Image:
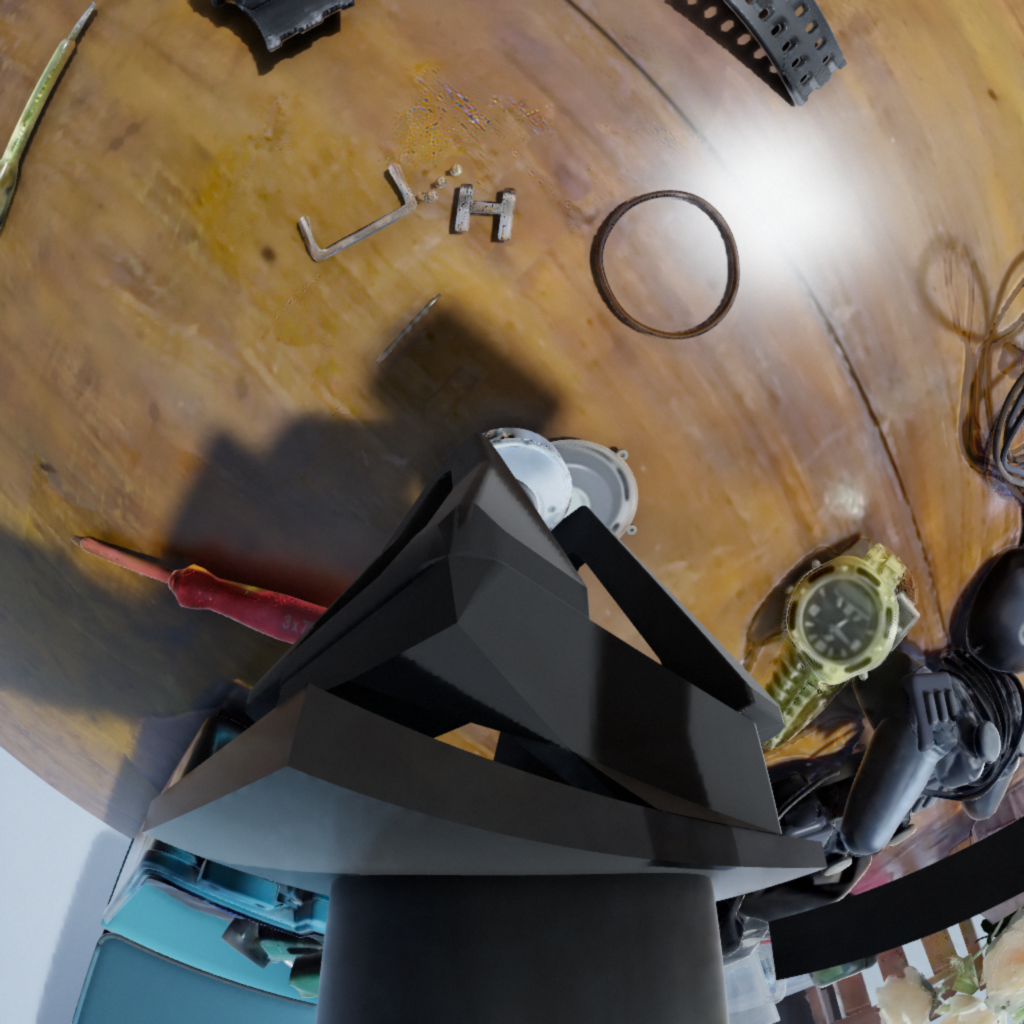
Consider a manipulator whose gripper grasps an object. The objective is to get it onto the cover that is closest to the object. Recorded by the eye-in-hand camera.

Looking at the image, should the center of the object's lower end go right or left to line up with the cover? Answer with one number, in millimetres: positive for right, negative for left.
16.4
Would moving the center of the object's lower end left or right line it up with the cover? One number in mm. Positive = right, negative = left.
16.4
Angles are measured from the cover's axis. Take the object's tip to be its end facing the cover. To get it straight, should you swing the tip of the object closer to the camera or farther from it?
farther
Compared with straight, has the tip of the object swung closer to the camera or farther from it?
closer
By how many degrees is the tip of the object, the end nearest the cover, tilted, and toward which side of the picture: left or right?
7° to the left
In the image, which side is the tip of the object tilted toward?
Left
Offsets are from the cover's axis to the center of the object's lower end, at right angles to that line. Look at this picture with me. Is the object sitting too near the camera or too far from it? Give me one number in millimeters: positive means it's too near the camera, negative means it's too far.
+12.8 mm
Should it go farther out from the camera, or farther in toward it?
Farther out from the camera, 12.8 mm.
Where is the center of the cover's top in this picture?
(566, 509)
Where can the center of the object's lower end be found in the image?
(506, 485)
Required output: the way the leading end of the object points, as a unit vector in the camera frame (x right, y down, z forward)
[-0.16, -0.51, 0.84]
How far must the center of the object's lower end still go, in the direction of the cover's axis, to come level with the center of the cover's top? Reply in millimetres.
3.9 mm
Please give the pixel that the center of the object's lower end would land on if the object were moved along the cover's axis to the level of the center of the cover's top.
(505, 479)
